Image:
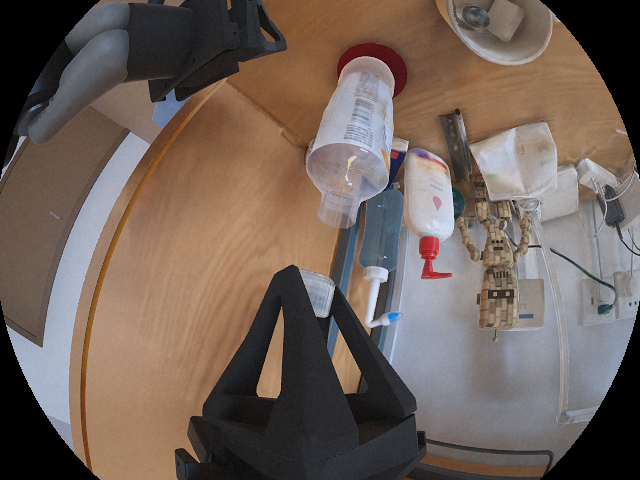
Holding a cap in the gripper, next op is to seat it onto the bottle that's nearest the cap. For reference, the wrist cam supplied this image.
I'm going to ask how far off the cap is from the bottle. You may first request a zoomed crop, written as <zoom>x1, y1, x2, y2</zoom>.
<zoom>250, 150, 410, 310</zoom>
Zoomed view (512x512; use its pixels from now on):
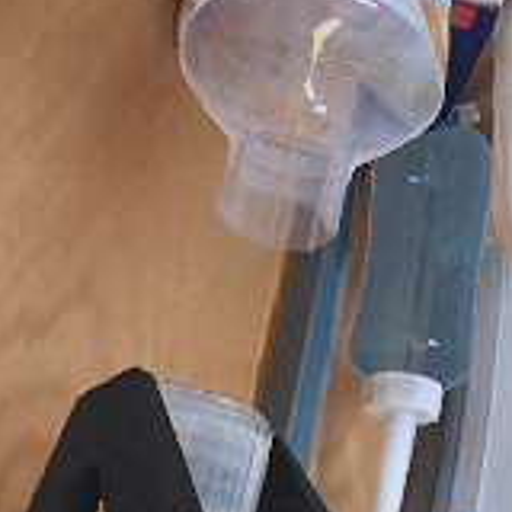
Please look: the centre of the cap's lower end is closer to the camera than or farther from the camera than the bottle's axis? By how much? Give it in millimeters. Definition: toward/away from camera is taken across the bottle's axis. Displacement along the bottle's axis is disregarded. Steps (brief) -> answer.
Leading end at (188, 404), bottle at (275, 222)
Gap along the axis ≈ 39.8 mm
Pushed straight on, it lands at (242, 198)
Its miss has a component of 15.8 px closer to the camera
Scale that way ≈ 2.53 px/mm
Offset = 15.8 / 2.53 = 6.2 mm
=> Closer, 6.2 mm
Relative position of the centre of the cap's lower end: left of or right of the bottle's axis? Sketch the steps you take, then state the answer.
Leading end at (188, 404), bottle at (275, 222)
Gap along the axis ≈ 39.8 mm
Pushed straight on, it lands at (242, 198)
Its miss has a component of 37.7 px left
Scale that way ≈ 5.31 px/mm
Offset = 37.7 / 5.31 = 7.1 mm
=> Left
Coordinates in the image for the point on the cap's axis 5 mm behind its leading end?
(181, 433)
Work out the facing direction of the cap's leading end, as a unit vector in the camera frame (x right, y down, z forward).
[0.22, -0.90, 0.38]
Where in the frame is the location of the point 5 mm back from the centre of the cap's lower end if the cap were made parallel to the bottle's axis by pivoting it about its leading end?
(180, 433)
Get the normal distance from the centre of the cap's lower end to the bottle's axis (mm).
9.5 mm
